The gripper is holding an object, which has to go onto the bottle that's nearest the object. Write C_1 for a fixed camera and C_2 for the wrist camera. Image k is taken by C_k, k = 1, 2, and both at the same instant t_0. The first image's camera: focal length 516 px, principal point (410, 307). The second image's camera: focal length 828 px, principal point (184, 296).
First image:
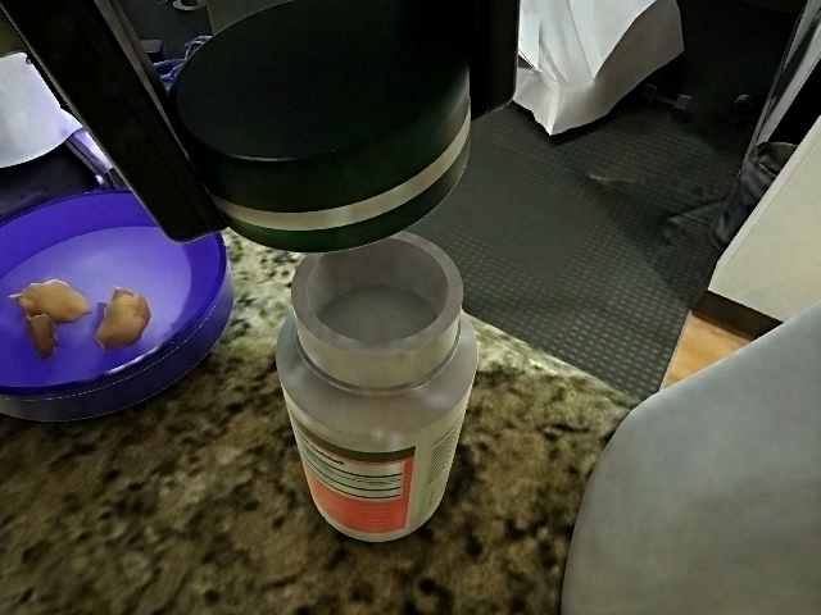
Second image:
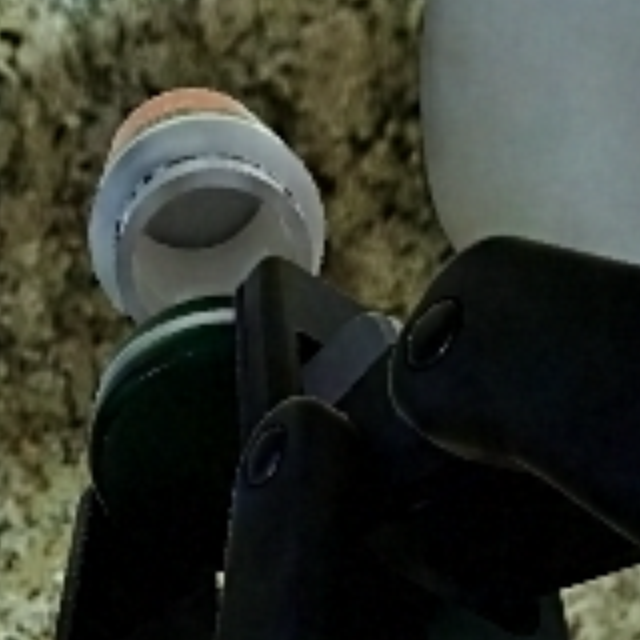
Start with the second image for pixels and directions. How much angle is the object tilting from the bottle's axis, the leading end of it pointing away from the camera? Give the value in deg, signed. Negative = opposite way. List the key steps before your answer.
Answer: If it were straight, the object would be seen about 27° from end-on
It's seen about 37° from end-on
Its tail end leans 37 - 27 = 10° farther from the camera, so its leading end points closer to the camera
Answer: -10
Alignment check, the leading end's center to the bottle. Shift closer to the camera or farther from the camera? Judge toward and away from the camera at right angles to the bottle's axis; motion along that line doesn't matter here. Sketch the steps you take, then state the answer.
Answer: The second image: leading end at (231, 409), bottle at (214, 267)
The first image: leading end at (337, 151), bottle at (378, 285)
Let g be the gap along the axis, d the offset away from the second image's camera, and s the offset to the right in the second image
s ≈ -2.4 mm
In the second image it looks 21.1 mm out along the axis: 0.29 g + 0.96 d + 0.03 s = 21.1
In the first image it looks 20.0 mm out along the axis: 0.67 g - 0.69 d - 0.27 s = 20.0
Solving: g = 39.4 mm, d = 10.2 mm
Answer: closer
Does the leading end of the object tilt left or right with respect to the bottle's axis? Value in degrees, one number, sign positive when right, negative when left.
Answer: 7
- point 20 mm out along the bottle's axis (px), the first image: (377, 213)
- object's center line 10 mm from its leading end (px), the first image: (319, 92)
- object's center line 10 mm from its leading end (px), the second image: (232, 453)
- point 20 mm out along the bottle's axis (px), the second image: (223, 301)
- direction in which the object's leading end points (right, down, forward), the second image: [0.04, -0.48, 0.87]
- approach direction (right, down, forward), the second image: [-0.04, -0.32, 0.95]
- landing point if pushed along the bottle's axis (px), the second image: (213, 319)
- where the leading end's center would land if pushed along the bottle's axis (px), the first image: (349, 315)
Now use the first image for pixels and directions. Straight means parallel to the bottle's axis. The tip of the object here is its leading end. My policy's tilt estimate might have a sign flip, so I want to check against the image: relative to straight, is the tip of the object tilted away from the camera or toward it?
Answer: The tip is tilted away from the camera.
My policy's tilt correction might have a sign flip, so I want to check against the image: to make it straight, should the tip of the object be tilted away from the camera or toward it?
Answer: The tip should be tilted toward the camera.
